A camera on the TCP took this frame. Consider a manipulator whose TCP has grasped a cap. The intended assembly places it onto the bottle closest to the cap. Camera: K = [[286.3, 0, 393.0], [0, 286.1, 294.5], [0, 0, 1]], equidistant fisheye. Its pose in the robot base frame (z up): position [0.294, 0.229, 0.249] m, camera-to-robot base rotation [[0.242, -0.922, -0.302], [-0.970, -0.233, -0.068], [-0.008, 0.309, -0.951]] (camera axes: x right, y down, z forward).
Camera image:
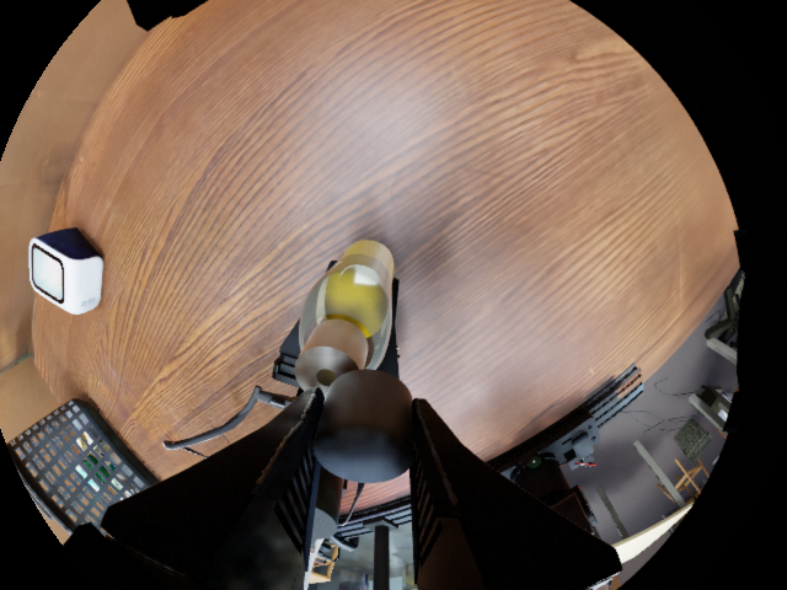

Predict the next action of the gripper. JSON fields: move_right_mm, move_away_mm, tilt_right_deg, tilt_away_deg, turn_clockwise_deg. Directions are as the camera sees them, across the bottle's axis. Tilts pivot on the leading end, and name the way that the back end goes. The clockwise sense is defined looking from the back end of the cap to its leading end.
{"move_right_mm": -17.8, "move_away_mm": -3.7, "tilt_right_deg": 0, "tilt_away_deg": -2, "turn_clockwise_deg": 0}
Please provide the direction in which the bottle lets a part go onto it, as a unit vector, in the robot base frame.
[0.00, 0.00, -1.00]
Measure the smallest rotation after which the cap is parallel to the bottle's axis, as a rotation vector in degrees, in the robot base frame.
[0, 2, 0]
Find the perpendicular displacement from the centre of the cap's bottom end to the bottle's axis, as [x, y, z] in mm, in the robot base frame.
[4.0, 17.8, 0.0]
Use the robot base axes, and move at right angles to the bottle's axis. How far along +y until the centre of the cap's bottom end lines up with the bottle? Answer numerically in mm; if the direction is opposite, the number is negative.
+18
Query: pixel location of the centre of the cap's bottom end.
[369, 403]
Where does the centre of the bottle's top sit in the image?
[326, 377]
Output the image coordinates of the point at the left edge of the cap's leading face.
[327, 393]
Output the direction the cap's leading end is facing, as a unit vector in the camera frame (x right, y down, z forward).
[0.01, -0.35, 0.94]
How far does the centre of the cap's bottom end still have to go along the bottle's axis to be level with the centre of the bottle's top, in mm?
4 mm
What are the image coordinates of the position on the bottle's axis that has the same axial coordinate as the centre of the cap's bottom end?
[324, 384]
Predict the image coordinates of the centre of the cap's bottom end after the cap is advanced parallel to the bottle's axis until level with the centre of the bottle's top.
[370, 396]
